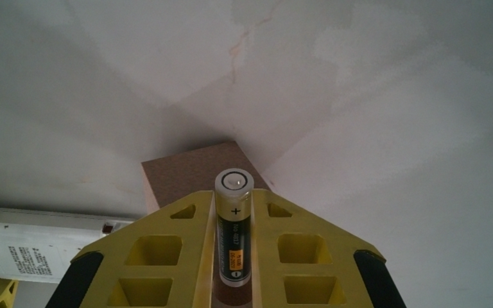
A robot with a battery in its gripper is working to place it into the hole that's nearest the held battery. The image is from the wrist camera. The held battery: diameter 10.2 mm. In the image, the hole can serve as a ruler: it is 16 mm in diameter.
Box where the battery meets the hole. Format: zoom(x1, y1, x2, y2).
zoom(140, 138, 310, 308)
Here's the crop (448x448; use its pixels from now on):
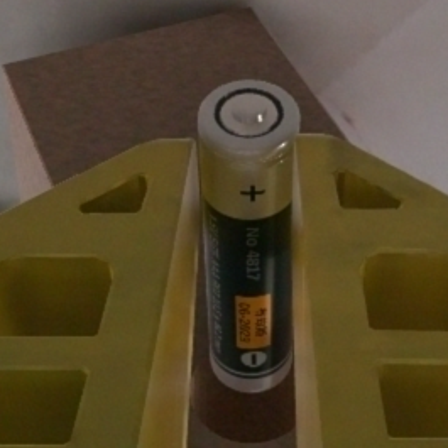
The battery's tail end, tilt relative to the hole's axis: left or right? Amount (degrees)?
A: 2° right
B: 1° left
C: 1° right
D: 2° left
D
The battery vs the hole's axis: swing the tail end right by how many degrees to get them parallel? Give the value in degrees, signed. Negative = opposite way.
2
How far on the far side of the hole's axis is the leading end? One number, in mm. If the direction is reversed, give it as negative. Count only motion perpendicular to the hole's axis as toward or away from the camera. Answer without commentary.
-2.0
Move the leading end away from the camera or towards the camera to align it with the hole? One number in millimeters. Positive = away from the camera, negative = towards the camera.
2.0
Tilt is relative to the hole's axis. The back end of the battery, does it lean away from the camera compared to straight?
No
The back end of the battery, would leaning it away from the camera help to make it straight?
Yes
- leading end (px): [251, 359]
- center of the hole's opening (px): [250, 389]
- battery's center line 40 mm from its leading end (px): [249, 137]
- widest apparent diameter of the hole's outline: 122 px
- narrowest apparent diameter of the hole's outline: 103 px
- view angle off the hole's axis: 36°
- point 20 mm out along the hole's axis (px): [254, 288]
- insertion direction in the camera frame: [-0.04, 0.79, 0.61]
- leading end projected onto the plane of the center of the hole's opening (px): [249, 402]
